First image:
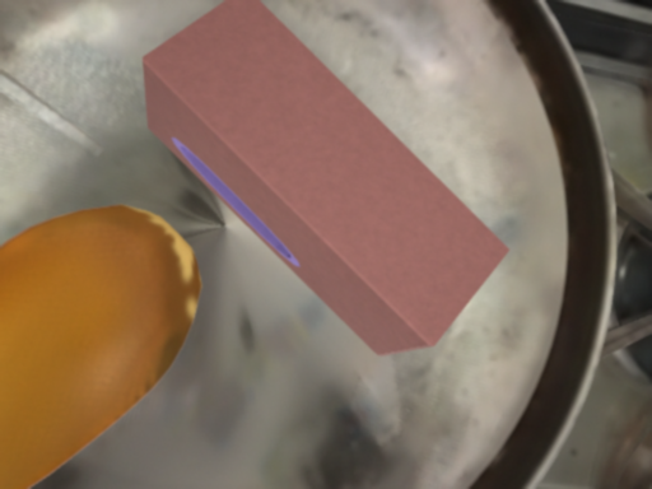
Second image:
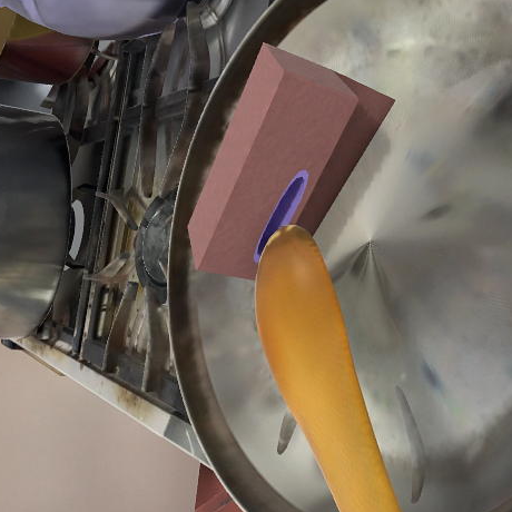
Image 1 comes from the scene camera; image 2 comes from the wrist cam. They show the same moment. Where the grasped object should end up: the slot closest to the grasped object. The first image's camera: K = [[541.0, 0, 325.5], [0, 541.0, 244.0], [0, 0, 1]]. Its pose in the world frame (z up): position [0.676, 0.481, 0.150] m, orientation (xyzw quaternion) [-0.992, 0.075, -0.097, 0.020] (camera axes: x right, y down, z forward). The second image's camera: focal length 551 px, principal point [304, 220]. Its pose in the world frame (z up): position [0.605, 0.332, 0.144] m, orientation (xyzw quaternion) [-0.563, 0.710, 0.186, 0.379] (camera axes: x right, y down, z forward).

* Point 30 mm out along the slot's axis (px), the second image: [299, 261]
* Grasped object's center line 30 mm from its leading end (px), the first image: [72, 321]
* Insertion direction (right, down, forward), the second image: [-0.28, -0.55, 0.79]
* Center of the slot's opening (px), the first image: [236, 203]
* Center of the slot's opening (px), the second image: [280, 218]
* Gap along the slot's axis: 19.2 mm
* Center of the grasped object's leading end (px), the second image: [268, 245]
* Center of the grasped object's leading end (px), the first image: [176, 232]
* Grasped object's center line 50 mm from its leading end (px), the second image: [304, 338]
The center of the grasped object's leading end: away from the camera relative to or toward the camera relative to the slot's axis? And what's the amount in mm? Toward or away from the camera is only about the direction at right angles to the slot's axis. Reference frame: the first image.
Toward, 8.7 mm
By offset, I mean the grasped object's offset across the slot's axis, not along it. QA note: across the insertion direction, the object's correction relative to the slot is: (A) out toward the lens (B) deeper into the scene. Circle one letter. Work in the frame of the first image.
B
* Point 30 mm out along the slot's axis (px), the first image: [150, 279]
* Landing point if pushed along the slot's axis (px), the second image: [258, 218]
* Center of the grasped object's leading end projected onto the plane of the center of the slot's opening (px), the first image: [233, 183]
